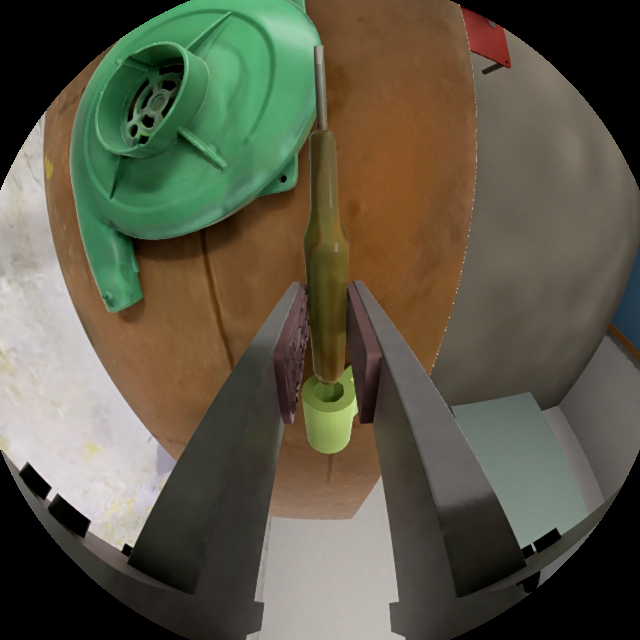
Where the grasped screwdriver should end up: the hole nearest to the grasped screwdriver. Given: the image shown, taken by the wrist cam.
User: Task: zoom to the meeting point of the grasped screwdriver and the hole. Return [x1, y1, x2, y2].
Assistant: [270, 310, 420, 460]
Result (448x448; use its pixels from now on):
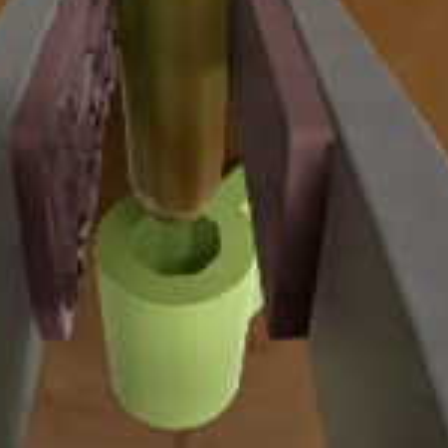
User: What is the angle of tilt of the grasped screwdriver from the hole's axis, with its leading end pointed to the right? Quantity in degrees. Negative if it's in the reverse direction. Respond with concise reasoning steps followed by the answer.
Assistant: Leading end at (176, 207)
30 mm back along its center line: (173, 67)
If it were straight, that would be at (175, 64)
The difference has a component of 2.3 px to the left
At about 7.07 px/mm, that's 2.3 / 7.07 = 0.3 mm
Its back end leans asin(0.3 / 30) = 1° that way, so its leading end points to the right
Final answer: 1
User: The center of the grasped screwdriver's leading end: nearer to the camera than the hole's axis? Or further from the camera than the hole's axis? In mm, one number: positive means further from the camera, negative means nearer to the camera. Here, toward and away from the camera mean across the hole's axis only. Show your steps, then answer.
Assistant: Leading end at (176, 207), hole at (175, 240)
Gap along the axis ≈ 10.8 mm
Pushed straight in, it lands at (175, 247)
Its miss has a component of 6.9 px nearer to the camera
Scale that way ≈ 4.25 px/mm
Offset = 6.9 / 4.25 = 1.6 mm
Final answer: -1.6
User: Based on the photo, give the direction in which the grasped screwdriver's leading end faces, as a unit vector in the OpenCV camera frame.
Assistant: [0.04, 0.82, 0.57]
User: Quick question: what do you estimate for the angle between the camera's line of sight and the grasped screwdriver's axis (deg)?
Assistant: 41
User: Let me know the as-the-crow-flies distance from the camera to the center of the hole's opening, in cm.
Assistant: 13.0 cm
